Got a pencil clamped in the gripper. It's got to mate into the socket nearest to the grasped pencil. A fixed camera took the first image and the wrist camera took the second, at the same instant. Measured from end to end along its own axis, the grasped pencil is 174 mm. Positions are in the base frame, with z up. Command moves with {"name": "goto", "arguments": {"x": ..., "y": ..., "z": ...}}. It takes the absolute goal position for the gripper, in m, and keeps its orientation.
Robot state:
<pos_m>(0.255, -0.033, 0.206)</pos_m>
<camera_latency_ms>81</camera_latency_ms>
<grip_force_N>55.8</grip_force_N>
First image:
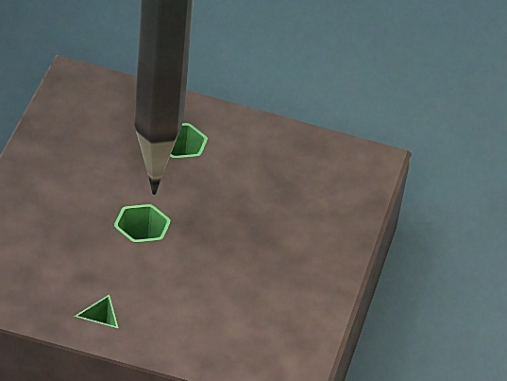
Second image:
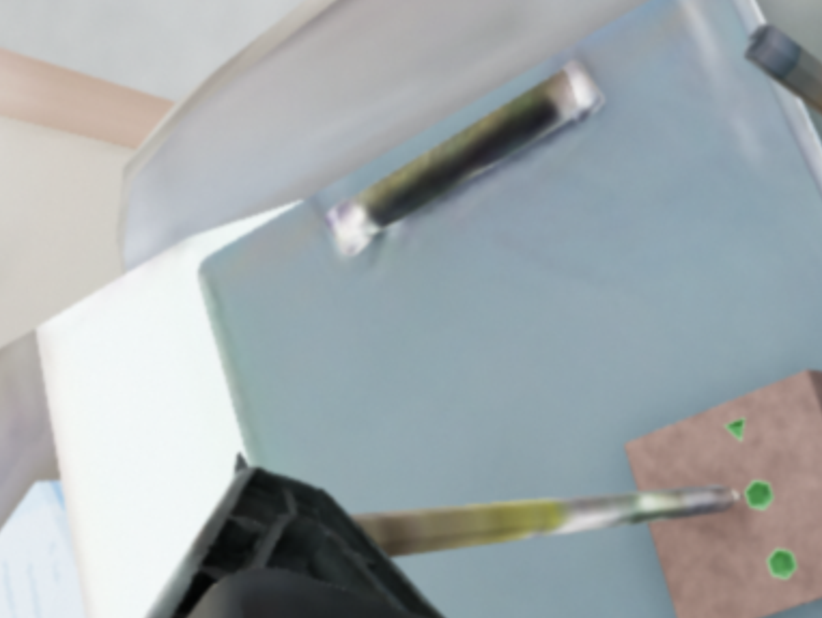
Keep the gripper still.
{"name": "goto", "arguments": {"x": 0.255, "y": -0.033, "z": 0.206}}
